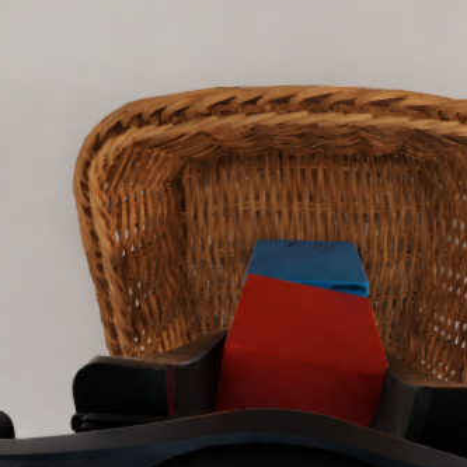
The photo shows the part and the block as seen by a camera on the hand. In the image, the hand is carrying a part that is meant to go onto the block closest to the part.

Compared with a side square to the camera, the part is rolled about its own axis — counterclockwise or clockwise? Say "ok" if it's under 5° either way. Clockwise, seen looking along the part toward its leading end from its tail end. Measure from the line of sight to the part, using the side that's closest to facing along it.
clockwise

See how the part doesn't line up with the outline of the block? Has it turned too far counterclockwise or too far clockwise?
clockwise

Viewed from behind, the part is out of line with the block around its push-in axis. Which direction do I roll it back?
Counterclockwise

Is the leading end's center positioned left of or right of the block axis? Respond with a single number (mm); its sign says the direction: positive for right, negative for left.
-3.3

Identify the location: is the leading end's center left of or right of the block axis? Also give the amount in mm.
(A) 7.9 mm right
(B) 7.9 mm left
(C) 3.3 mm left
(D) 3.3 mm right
C
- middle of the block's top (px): [304, 335]
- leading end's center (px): [296, 336]
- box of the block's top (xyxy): [242, 278, 370, 382]
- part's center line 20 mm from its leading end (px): [294, 366]
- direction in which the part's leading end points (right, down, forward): [0.11, -0.45, 0.89]
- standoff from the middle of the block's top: 1.5 mm
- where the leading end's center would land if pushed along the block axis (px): [296, 334]
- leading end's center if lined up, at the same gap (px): [304, 337]
